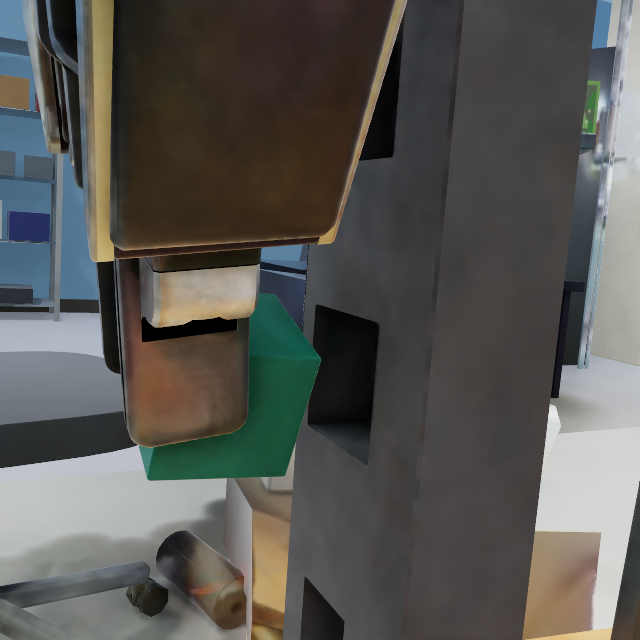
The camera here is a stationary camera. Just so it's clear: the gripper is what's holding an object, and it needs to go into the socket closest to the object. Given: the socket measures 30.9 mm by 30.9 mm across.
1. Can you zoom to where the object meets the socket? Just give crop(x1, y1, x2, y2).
crop(160, 220, 490, 550)
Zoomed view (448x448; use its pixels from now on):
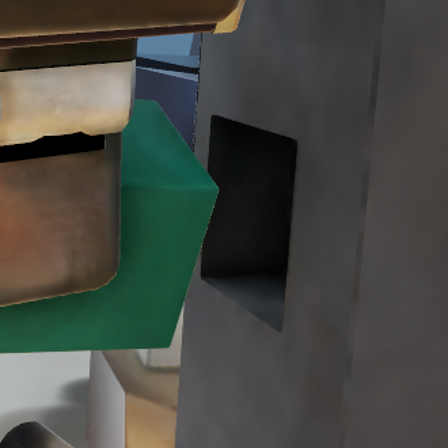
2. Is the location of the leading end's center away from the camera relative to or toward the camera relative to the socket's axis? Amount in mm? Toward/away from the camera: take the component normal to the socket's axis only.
0 mm
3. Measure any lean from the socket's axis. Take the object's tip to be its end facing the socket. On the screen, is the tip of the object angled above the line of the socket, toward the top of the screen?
No
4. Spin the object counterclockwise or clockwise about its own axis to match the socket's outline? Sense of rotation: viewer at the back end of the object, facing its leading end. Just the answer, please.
counterclockwise
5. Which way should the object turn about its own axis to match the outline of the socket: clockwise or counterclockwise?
counterclockwise
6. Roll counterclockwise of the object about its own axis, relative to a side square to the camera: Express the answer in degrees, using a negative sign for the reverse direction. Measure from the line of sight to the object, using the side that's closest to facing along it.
-32
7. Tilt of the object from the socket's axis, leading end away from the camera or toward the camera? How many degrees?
away, 1 degree
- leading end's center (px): (163, 219)
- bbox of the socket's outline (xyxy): [199, 113, 297, 334]
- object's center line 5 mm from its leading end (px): (135, 218)
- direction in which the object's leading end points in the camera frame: [0.89, 0.07, 0.45]
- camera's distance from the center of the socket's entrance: 16.0 cm
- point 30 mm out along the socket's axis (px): (72, 222)
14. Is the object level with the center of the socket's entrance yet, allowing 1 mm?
no
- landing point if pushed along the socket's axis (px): (244, 216)
